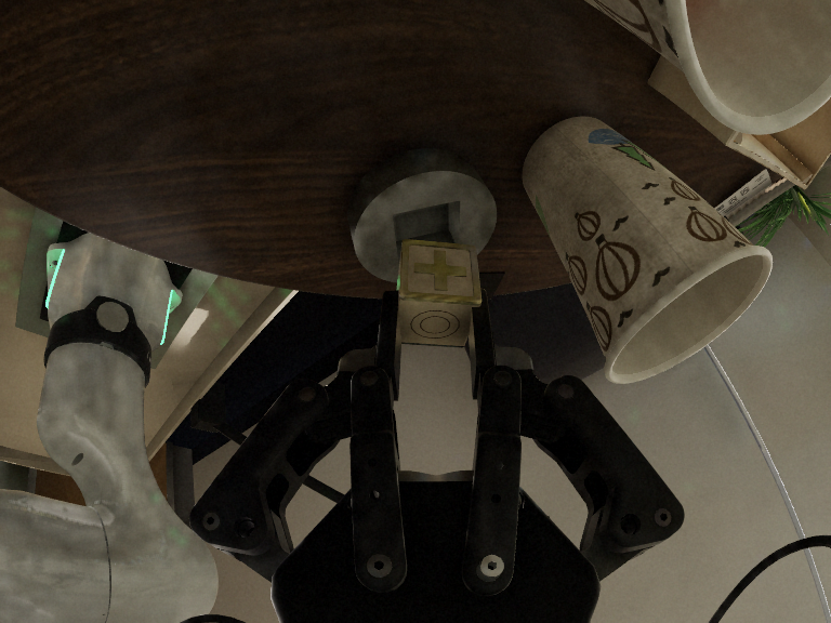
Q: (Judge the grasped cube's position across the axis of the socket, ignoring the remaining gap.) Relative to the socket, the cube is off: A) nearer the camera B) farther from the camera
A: A
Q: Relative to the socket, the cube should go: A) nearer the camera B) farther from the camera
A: B
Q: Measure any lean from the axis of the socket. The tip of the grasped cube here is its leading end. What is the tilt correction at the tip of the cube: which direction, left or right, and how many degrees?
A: Left, 15°
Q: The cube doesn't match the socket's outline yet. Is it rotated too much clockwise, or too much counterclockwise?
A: It's rotated too much clockwise.
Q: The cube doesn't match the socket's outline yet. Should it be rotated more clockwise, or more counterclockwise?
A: It should be rotated more counterclockwise.
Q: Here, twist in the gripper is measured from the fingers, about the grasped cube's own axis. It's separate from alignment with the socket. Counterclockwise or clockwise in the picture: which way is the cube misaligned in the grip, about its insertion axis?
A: clockwise
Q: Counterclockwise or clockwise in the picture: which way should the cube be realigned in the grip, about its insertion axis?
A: counterclockwise
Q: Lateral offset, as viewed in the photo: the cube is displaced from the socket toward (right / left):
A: Left
